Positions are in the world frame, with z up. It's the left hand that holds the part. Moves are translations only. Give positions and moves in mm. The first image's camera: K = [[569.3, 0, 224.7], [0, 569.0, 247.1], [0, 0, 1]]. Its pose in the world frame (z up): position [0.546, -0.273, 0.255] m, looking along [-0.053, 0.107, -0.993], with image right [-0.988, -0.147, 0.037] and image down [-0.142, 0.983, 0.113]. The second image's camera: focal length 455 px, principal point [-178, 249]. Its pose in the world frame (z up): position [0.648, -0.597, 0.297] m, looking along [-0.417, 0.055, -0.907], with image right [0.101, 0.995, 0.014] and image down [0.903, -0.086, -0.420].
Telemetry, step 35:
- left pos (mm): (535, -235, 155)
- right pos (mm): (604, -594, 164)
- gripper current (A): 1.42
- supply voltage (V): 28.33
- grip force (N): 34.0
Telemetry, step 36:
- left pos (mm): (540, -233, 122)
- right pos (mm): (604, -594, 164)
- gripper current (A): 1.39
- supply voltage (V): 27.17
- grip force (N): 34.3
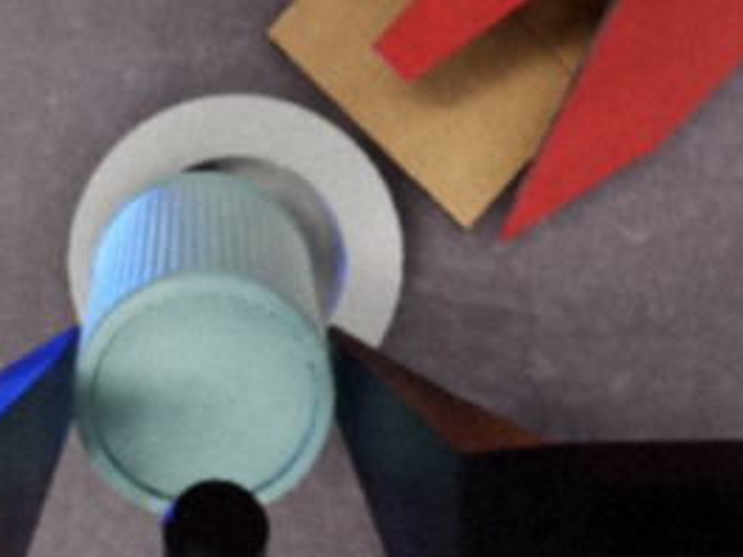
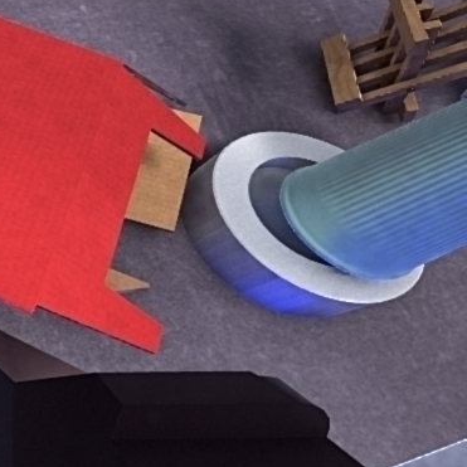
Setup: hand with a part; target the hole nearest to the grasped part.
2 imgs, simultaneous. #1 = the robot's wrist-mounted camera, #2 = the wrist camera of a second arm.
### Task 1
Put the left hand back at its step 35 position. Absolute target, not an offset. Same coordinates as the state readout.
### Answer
(535, -235, 155)
